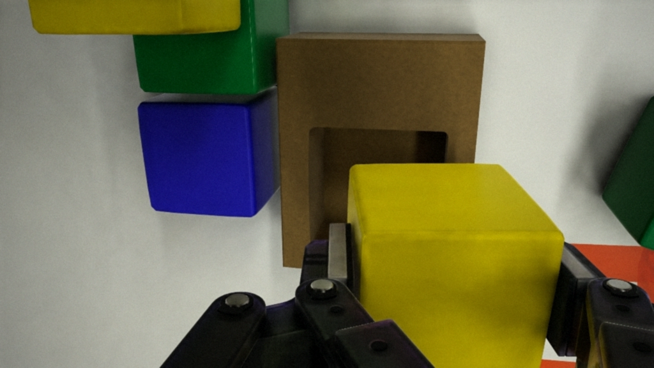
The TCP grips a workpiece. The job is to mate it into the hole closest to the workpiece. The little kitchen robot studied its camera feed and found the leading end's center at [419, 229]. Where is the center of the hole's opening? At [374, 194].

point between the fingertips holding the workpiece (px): [429, 246]
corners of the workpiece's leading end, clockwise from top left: [348, 160], [502, 162], [484, 291], [345, 290]
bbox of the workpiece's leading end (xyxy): [345, 160, 502, 291]
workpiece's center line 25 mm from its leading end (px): [432, 268]
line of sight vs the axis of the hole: 21.2 deg
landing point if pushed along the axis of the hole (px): [423, 195]
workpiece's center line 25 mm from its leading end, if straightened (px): [416, 263]
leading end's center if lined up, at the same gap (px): [363, 226]

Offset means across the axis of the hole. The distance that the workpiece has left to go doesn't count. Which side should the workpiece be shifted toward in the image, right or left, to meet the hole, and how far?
Left, 19 mm

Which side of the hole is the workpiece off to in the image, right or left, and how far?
Right, 19 mm

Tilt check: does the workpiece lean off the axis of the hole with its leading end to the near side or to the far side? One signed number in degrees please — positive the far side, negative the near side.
-1.7

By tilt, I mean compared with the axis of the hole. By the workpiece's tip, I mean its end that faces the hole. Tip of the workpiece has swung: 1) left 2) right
1

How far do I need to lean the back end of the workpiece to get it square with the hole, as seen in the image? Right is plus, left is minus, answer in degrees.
-11.5°

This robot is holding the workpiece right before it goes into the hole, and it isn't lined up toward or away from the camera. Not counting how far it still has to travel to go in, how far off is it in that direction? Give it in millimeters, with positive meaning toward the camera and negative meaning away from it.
+4 mm

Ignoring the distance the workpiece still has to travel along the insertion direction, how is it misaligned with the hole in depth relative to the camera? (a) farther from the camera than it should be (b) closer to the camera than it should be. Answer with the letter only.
b

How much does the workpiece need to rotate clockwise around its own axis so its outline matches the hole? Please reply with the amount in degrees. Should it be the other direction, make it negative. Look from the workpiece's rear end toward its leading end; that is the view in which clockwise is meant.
-0.7
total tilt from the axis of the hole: 11.6 deg
